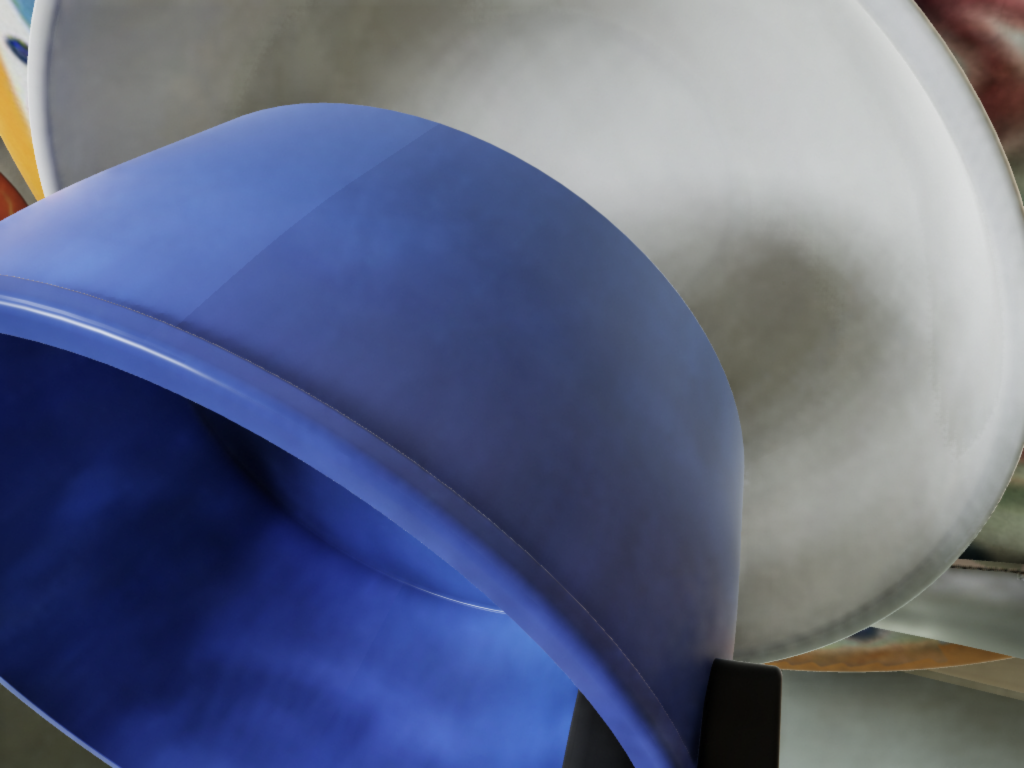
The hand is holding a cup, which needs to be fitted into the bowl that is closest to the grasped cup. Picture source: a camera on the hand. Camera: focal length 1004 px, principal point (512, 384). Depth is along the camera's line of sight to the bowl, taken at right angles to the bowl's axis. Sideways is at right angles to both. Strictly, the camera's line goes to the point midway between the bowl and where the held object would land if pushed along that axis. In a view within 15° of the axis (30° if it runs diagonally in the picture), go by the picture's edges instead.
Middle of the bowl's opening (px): (466, 339)
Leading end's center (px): (424, 399)
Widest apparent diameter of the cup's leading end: 665 px
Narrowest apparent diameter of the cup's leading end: 422 px
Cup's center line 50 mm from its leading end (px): (226, 692)
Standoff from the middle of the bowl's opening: 4.9 mm
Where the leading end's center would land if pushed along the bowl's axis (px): (439, 378)
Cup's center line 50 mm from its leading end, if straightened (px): (224, 687)
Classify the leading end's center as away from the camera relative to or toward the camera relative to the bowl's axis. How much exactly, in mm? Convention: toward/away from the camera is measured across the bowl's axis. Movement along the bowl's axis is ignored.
Away, 10.4 mm
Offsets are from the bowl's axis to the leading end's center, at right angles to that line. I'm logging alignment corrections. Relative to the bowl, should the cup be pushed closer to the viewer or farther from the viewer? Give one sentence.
It should be pushed closer to the viewer.
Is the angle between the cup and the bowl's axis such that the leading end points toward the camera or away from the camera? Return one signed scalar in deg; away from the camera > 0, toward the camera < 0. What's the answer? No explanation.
-1
